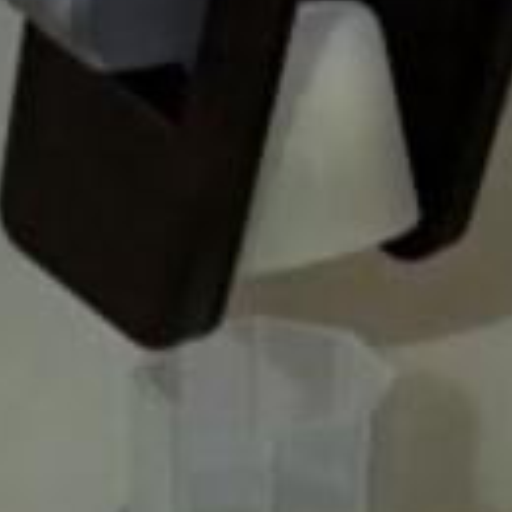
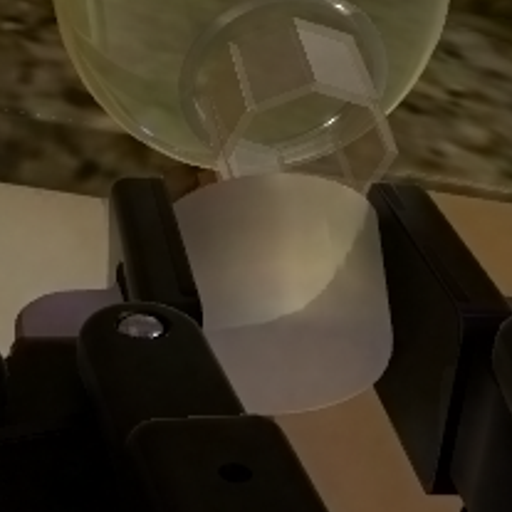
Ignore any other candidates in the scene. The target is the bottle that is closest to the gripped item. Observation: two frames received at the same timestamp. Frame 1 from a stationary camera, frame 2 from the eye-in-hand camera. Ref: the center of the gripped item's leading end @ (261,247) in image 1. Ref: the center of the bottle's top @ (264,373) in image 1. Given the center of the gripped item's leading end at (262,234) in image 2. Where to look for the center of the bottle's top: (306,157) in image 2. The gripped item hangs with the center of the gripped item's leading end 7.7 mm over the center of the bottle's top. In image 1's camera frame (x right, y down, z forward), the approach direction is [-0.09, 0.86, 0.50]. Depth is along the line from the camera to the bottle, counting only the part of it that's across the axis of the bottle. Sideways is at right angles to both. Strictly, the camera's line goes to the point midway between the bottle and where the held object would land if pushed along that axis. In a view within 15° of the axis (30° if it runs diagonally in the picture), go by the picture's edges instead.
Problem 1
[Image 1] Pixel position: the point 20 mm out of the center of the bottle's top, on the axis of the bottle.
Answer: (267,153)
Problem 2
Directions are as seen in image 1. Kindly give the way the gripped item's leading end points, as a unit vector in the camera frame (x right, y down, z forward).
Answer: [0.16, 0.94, 0.29]
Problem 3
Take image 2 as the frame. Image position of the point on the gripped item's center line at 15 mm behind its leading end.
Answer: (272,340)
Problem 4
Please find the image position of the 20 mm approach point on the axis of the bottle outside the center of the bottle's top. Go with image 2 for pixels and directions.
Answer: (340,258)
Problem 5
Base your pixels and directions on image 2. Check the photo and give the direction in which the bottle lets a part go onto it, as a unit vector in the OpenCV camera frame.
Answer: [0.03, -0.63, 0.77]
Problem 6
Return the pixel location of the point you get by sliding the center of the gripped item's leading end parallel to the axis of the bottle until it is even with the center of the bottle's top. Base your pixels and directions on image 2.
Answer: (252,197)
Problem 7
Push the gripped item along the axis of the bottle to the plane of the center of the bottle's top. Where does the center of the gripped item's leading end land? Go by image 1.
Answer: (260,327)
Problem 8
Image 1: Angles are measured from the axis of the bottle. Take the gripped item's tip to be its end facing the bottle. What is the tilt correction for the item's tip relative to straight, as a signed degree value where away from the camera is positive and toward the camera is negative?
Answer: +15°
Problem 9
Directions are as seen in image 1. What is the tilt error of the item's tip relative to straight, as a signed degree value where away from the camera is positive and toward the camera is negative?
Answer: -15°
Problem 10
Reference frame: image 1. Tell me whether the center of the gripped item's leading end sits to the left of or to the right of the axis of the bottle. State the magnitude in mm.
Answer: 0 mm
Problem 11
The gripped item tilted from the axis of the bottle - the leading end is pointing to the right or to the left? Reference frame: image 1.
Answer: Right
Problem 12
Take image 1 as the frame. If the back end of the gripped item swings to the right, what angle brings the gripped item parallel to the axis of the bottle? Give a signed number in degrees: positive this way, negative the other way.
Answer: 12
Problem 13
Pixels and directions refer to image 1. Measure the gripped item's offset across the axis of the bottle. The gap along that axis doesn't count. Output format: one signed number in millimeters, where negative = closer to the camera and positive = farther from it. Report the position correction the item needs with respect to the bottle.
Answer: -9
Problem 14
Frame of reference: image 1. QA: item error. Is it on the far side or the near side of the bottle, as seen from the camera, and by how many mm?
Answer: Far side, 9 mm
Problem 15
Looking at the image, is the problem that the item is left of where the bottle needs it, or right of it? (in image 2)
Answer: It's left of it.
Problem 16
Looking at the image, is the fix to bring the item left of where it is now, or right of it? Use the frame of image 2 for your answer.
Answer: The fix is to bring it right.
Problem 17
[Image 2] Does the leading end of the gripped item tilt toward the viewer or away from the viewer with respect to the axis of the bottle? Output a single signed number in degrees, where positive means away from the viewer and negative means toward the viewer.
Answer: -17
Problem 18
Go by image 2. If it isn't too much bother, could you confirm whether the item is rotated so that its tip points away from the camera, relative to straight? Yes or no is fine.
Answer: No
